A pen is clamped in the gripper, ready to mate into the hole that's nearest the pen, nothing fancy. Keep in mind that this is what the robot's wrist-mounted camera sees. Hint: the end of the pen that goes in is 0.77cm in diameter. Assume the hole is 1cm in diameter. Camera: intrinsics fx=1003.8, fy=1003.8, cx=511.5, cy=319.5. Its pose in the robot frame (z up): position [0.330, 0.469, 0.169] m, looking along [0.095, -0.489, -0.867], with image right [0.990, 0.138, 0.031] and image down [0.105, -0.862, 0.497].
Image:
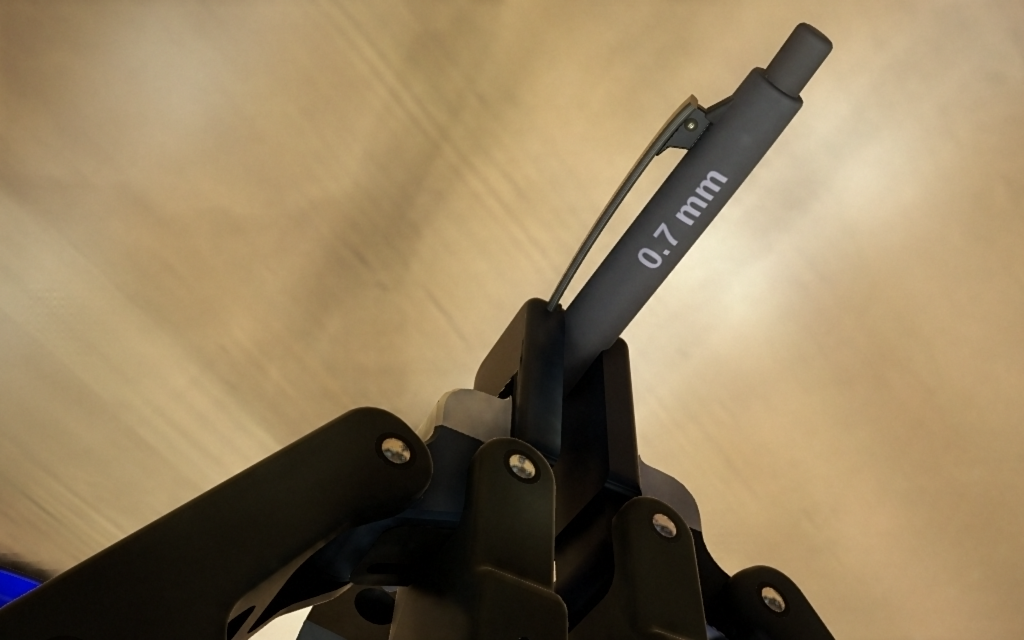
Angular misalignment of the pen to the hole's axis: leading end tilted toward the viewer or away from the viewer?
Away

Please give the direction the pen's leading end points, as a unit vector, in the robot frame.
[-0.37, -0.92, -0.10]

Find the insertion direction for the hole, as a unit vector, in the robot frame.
[-0.26, -0.96, 0.00]

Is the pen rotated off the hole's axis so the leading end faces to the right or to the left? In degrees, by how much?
8 degrees left

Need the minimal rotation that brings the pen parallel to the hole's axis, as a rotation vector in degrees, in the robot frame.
[-5, 1, 7]

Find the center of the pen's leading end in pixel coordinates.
(387, 584)

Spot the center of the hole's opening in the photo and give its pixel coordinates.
(376, 606)

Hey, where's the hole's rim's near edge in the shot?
(369, 621)

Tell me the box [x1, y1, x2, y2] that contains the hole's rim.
[354, 588, 398, 624]

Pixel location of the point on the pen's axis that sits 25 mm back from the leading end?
(443, 511)

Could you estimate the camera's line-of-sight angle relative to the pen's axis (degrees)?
44

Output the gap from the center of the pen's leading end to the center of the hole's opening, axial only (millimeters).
6.8

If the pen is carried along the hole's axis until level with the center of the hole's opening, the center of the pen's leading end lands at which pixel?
(377, 606)
